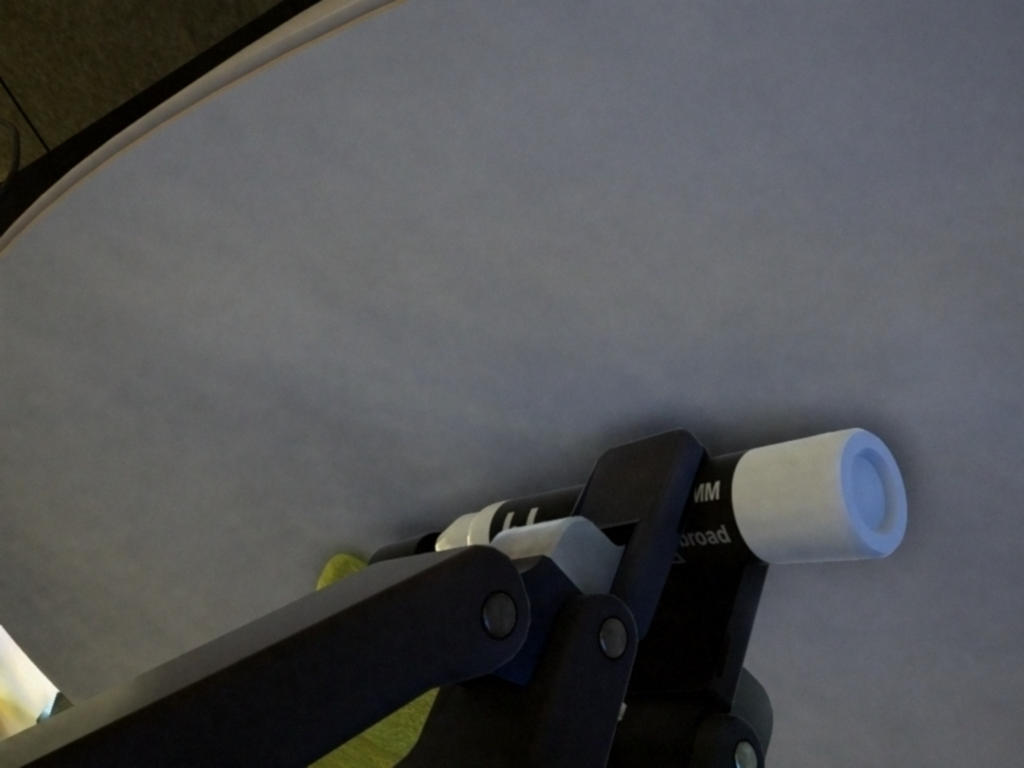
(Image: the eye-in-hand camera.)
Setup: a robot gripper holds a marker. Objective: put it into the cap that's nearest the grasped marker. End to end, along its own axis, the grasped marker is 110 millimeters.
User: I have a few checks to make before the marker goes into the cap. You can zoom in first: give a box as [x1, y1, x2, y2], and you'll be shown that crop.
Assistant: [380, 470, 520, 610]
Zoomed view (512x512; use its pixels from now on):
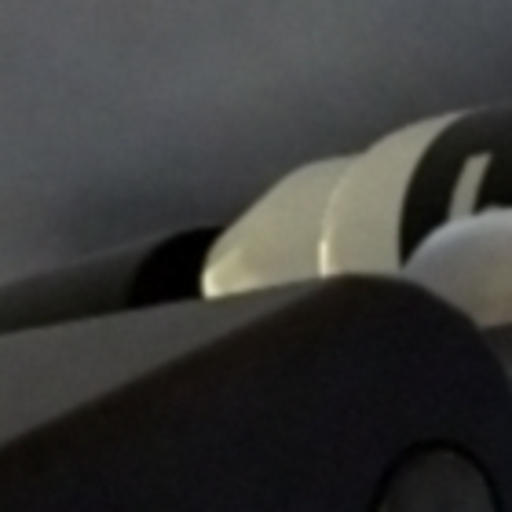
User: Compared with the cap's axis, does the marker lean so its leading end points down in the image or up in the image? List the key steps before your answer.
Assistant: Leading end at (254, 283)
10 mm back along its center line: (338, 272)
If it were straight, that would be at (334, 251)
The difference has a component of 20.6 px down in the image
At about 15.64 px/mm, that's 20.6 / 15.64 = 1.3 mm
Its back end leans asin(1.3 / 10) = 7° that way, so its leading end points up in the image
=> up
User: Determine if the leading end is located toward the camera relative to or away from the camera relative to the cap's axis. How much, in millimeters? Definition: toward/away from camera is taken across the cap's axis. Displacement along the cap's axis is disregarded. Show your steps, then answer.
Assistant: Leading end at (254, 283), cap at (219, 336)
Gap along the axis ≈ 2.3 mm
Pushed straight in, it lands at (236, 290)
Its miss has a component of 31.1 px away from the camera
Scale that way ≈ 12.52 px/mm
Offset = 31.1 / 12.52 = 2.5 mm
=> away, 2.5 mm
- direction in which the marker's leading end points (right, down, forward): [-0.61, 0.23, 0.76]
